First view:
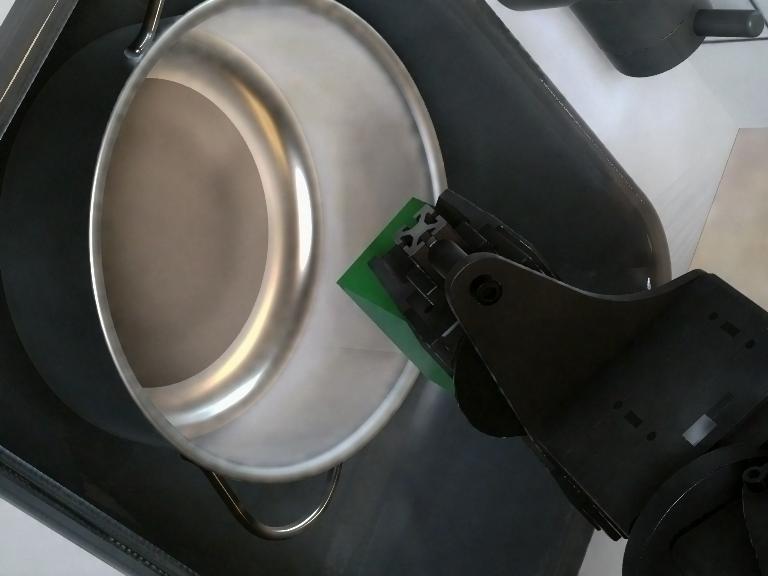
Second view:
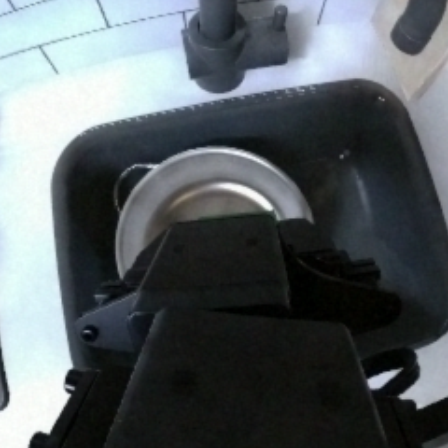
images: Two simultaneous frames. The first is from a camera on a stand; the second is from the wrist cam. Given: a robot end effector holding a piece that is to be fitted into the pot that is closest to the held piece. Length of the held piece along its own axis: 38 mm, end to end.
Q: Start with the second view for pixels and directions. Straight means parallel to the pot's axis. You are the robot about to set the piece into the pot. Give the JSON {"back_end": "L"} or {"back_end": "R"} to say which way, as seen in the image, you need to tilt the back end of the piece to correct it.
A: {"back_end": "R"}
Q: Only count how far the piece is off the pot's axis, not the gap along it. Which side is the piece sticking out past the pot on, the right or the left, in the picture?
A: right
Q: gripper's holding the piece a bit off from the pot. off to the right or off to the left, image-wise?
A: to the right
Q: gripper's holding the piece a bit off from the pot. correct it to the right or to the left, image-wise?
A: to the left
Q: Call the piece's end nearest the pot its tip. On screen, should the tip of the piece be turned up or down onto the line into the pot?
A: down
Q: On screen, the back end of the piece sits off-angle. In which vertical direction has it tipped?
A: Down
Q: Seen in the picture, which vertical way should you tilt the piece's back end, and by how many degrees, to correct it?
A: Up, 21°
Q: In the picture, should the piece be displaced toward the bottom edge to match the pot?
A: No
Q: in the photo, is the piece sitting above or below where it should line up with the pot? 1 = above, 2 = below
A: 2
